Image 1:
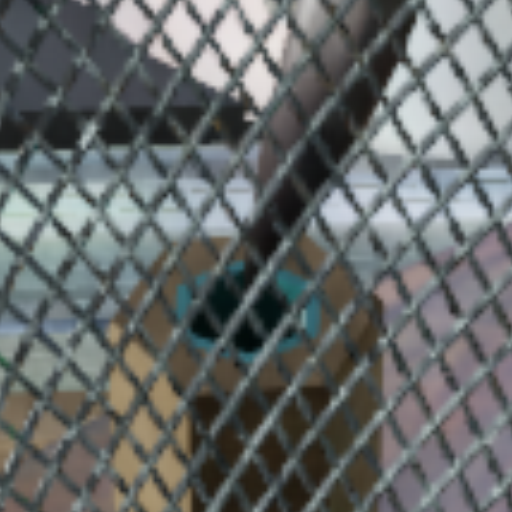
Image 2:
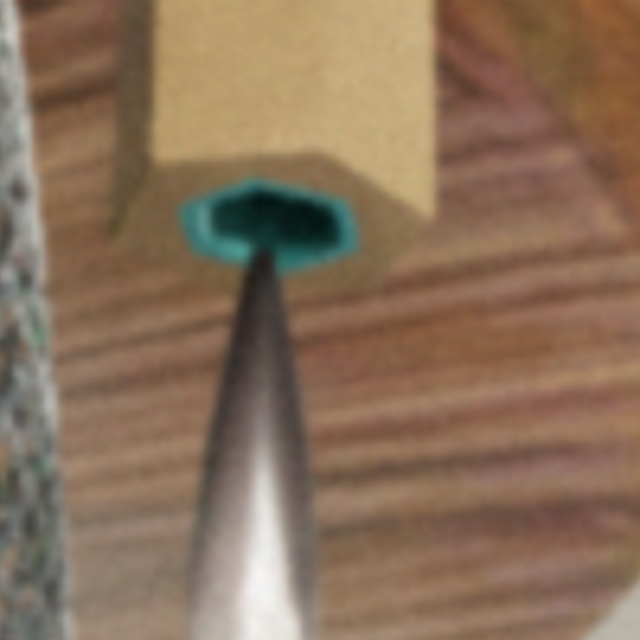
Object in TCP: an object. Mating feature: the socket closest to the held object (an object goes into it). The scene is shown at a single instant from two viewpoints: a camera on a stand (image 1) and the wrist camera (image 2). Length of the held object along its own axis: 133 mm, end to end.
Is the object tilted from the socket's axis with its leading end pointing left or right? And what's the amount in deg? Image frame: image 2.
0°
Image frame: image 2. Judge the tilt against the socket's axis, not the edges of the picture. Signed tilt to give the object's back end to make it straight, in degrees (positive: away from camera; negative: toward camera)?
-19°
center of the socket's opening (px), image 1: (247, 310)
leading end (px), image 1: (251, 295)
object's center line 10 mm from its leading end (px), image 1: (292, 182)
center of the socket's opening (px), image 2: (270, 228)
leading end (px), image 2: (262, 251)
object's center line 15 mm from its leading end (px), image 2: (256, 483)
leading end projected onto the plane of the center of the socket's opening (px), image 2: (263, 228)
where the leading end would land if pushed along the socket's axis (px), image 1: (251, 313)
